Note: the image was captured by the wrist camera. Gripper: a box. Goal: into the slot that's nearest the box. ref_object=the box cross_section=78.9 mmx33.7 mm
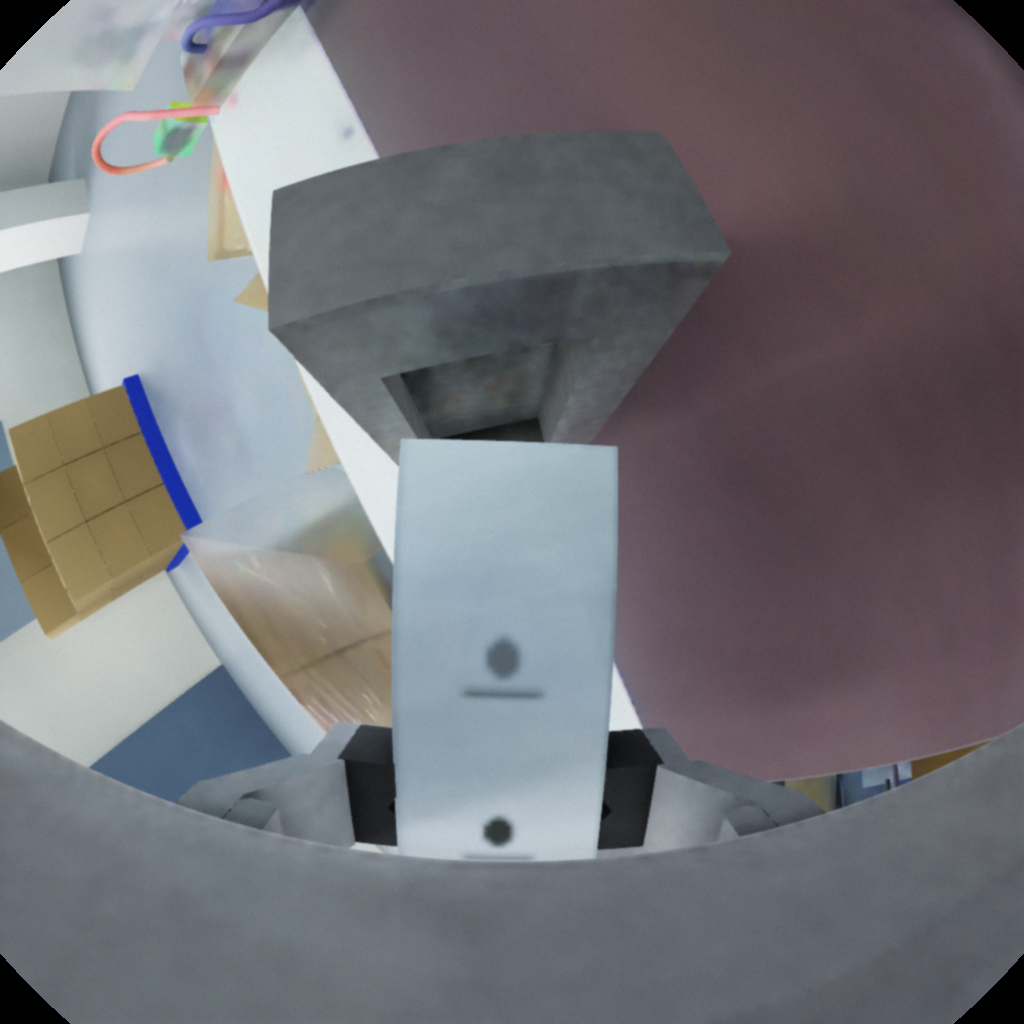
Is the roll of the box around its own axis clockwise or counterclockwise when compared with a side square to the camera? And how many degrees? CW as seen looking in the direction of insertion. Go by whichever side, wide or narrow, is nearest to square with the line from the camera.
1° clockwise

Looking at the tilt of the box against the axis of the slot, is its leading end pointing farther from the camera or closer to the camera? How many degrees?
0°

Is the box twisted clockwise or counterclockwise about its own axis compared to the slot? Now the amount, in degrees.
0°

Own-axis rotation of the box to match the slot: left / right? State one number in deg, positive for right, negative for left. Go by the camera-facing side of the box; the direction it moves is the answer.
0

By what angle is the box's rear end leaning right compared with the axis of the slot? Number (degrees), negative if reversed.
-14

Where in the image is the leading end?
(505, 484)

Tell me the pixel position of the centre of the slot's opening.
(491, 426)

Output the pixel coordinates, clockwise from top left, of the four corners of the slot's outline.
(380, 378), (595, 335), (546, 450), (439, 473)

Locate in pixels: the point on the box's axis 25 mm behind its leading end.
(502, 590)

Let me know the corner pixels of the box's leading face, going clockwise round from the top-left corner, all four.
(400, 438), (617, 446), (556, 506), (451, 502)

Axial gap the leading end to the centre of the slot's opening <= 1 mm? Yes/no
no

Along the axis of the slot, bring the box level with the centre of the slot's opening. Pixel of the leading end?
(491, 423)

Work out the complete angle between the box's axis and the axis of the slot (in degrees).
14
